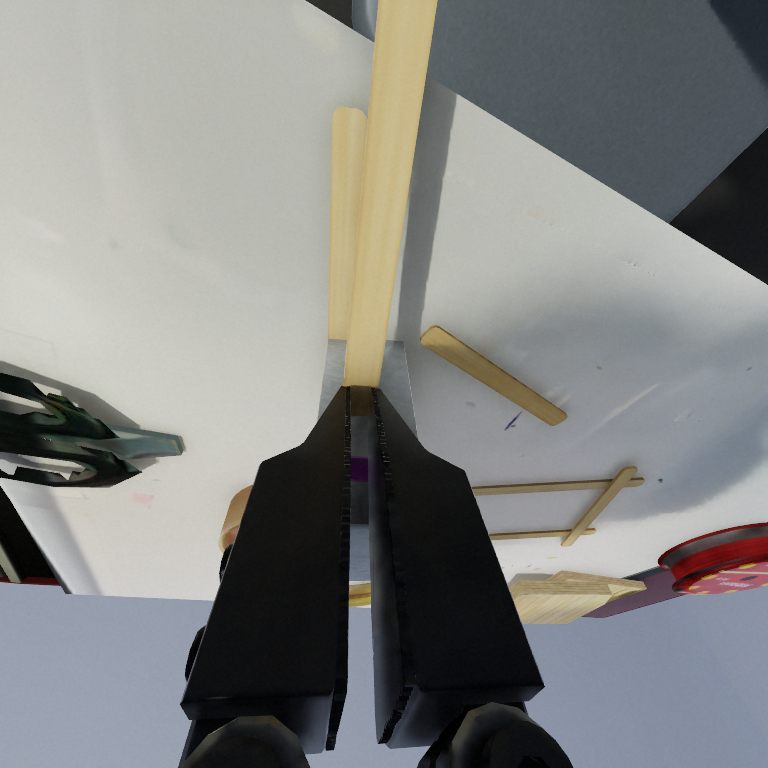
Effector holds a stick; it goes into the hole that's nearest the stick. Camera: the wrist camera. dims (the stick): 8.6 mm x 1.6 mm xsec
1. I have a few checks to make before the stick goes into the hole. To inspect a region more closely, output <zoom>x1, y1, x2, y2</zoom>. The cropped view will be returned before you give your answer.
<zoom>270, 300, 490, 520</zoom>
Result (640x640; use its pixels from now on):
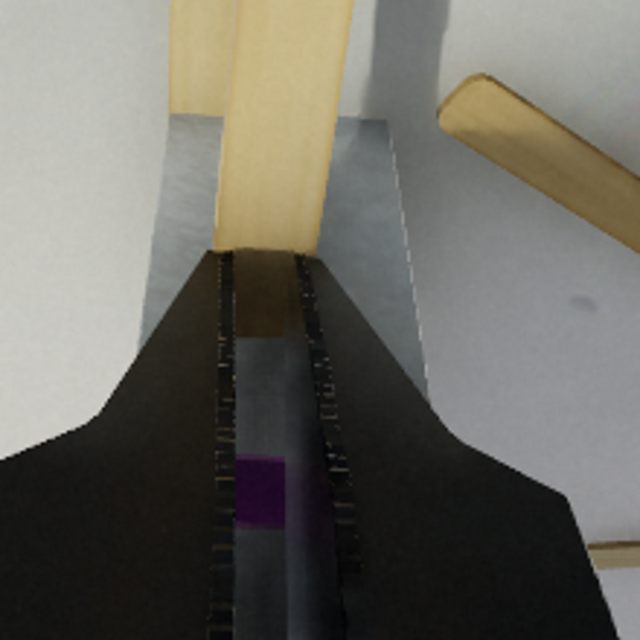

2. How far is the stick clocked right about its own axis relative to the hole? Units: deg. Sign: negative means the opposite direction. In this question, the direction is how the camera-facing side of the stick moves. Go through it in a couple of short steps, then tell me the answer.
Across its leading end, its midline runs from [208, 333] to [298, 333]
Matched to the hole, that would run from [208, 329] to [298, 336]
So it's rolled about 7° right
Final answer: 7

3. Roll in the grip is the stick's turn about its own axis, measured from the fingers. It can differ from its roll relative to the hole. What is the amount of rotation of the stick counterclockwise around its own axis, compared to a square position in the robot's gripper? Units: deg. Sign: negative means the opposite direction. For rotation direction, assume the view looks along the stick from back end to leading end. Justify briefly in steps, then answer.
Across its leading end, its midline runs from [208, 333] to [298, 333]
Square in the fingers, that would run from [208, 329] to [298, 336]
So it's rolled about 7° counterclockwise
Final answer: 7

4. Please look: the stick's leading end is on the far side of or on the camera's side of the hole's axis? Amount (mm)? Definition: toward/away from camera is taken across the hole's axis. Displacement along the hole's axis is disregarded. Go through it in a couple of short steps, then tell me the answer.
Leading end at [254, 333], hole at [277, 491]
Gap along the axis ≈ 9.2 mm
Pushed straight in, it lands at [246, 397]
Its miss has a component of 88.5 px away from the camera
Scale that way ≈ 9.08 px/mm
Offset = 88.5 / 9.08 = 9.7 mm
Final answer: far side, 9.7 mm

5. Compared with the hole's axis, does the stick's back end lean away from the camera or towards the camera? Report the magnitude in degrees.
away, 14°

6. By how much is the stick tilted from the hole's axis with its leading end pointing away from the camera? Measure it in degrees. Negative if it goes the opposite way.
-14
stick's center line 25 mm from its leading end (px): [287, 61]
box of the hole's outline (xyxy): [198, 458, 353, 525]
